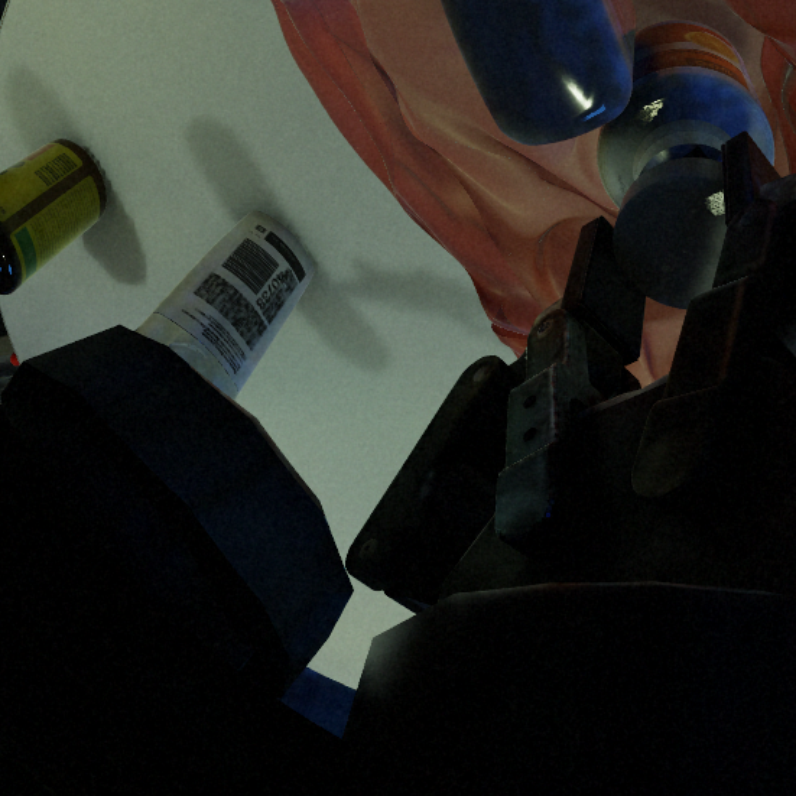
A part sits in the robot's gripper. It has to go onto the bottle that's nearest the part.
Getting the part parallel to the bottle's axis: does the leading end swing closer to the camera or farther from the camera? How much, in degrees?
Closer, 1°
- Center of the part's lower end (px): (694, 225)
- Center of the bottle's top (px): (690, 193)
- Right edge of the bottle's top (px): (745, 186)
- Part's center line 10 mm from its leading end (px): (692, 245)
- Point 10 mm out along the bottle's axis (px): (692, 210)
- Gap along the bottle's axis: 18 mm
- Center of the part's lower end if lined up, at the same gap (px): (694, 226)
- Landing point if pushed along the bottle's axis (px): (690, 192)
